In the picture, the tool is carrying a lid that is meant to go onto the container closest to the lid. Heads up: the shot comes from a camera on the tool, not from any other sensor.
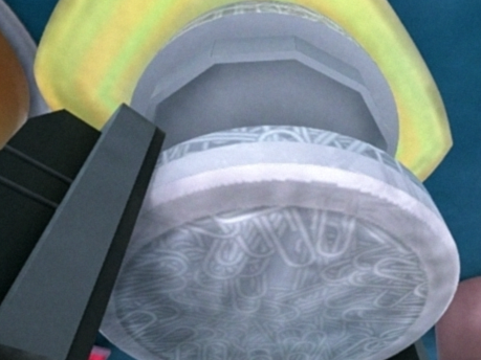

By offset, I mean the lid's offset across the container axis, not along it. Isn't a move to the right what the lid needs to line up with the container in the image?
No
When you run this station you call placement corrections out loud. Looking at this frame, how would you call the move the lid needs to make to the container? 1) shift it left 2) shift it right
1
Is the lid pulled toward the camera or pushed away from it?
pushed
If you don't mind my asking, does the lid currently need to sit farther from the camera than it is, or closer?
closer
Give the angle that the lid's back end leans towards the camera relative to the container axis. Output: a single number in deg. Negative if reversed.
1
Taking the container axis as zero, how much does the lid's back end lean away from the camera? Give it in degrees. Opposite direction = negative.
-1
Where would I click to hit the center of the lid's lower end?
[273, 270]
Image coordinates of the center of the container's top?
[266, 178]
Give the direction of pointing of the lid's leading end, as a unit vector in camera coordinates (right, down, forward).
[-0.06, -0.68, 0.73]
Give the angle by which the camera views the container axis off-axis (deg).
39
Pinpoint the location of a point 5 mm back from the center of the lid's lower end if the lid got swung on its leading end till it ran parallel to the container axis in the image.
[274, 292]
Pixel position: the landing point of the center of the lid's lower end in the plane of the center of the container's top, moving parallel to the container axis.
[271, 197]
